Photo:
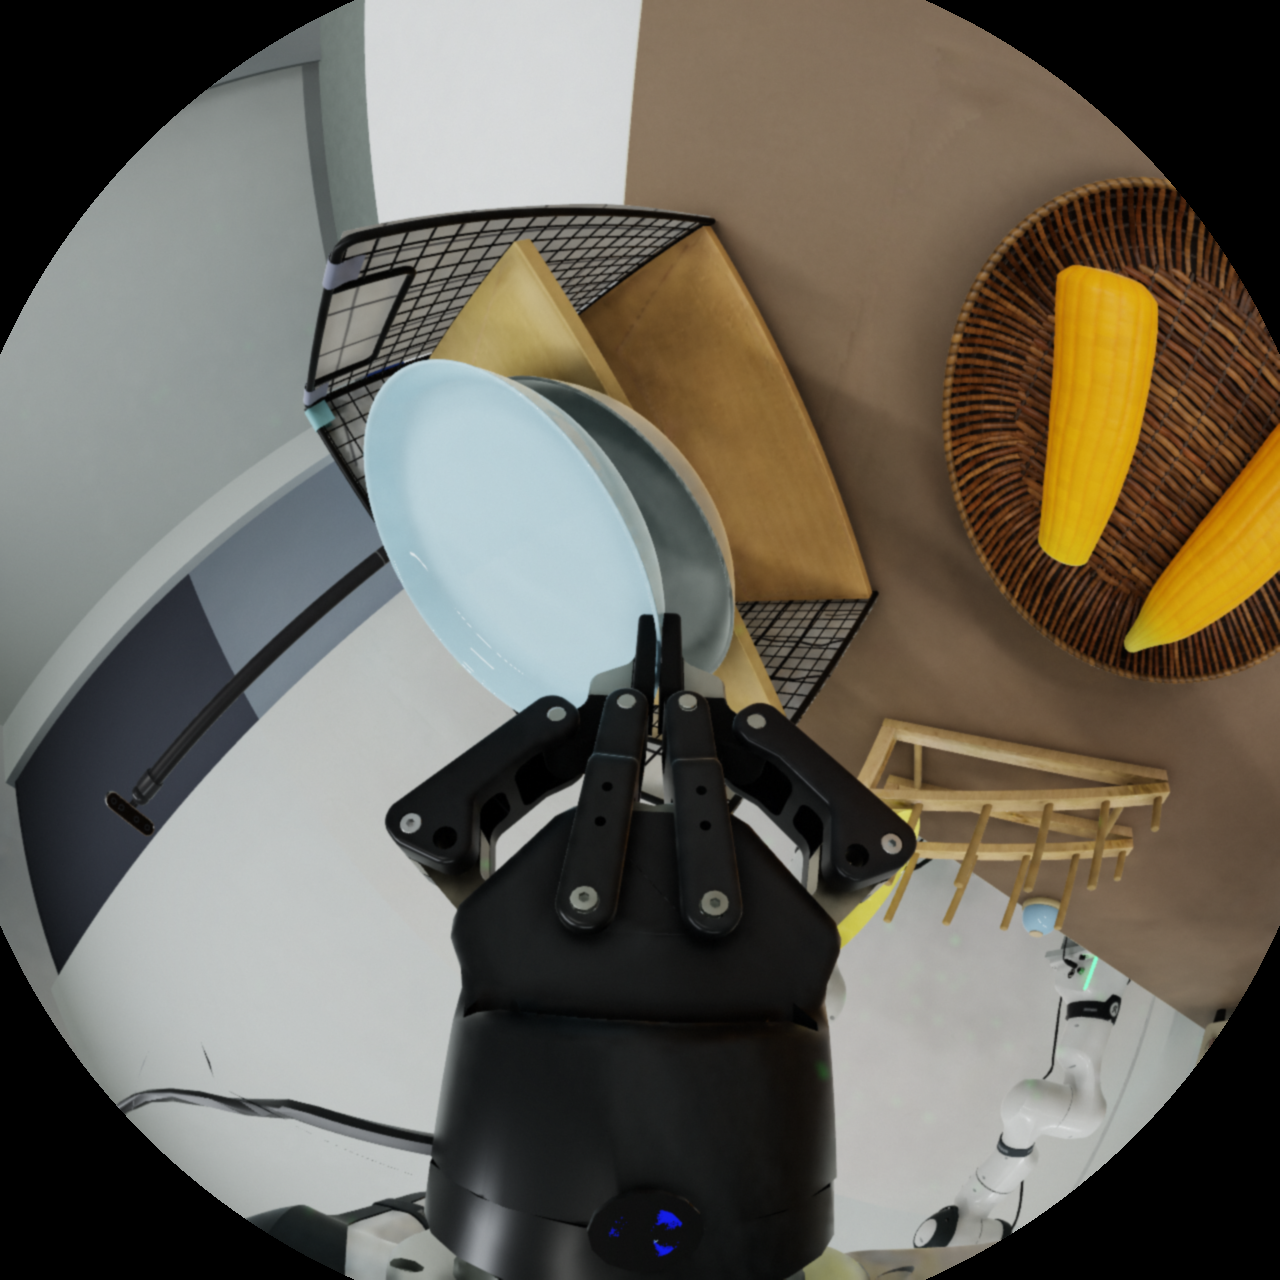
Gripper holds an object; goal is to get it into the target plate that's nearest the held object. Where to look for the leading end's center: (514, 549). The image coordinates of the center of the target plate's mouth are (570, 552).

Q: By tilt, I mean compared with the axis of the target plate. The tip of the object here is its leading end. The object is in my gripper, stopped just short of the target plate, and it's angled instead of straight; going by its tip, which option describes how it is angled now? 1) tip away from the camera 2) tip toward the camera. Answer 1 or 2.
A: 1
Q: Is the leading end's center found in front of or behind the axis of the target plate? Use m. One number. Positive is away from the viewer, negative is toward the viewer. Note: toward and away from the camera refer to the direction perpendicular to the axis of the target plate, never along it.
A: -0.0098
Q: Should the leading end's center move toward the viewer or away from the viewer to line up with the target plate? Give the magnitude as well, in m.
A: away, 0.0098 m
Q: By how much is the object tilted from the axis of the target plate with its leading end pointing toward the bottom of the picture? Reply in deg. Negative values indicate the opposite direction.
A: 3
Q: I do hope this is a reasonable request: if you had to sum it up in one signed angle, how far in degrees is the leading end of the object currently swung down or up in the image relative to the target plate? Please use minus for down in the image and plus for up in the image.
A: -3°
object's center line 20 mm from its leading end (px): (482, 571)
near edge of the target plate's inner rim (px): (678, 481)
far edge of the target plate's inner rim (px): (514, 591)
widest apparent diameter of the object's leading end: 348 px
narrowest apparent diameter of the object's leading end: 202 px
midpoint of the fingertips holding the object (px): (658, 635)
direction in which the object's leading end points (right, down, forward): [0.56, -0.57, 0.60]
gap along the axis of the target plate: 0.0275 m
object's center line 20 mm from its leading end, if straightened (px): (481, 575)
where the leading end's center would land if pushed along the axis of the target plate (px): (556, 518)
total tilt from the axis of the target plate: 8°
